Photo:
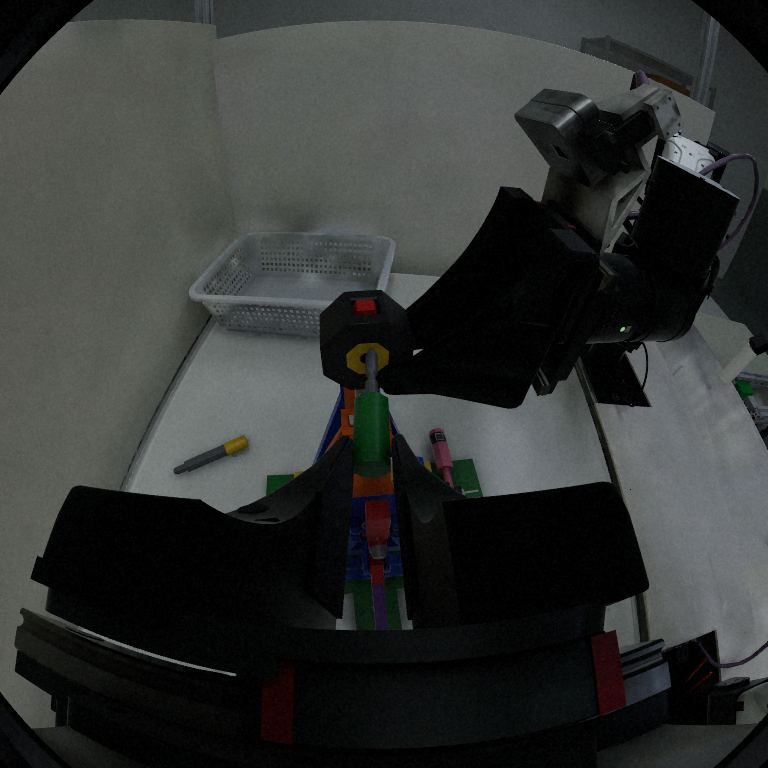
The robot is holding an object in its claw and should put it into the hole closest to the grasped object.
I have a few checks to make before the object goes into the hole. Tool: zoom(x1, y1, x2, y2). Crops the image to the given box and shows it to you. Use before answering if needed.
zoom(320, 310, 420, 410)
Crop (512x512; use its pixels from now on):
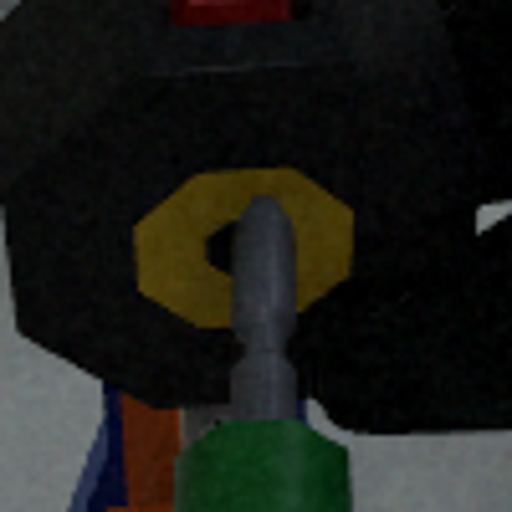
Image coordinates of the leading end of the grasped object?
(264, 203)
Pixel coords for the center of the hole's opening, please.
(244, 249)
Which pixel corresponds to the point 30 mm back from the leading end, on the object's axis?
(264, 442)
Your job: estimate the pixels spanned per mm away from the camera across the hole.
7.0
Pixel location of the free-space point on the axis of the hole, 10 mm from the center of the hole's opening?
(255, 321)
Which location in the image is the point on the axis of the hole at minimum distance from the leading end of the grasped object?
(245, 255)
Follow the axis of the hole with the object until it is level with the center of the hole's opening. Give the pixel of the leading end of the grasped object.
(263, 198)
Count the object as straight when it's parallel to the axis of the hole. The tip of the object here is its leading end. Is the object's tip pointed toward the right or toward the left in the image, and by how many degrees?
Toward the right, 7°
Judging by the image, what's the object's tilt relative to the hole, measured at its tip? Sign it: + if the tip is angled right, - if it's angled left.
7°
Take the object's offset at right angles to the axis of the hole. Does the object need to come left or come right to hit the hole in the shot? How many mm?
Left, 3 mm
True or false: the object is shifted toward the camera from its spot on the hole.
True
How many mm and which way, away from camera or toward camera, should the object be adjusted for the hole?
7 mm away from the camera.
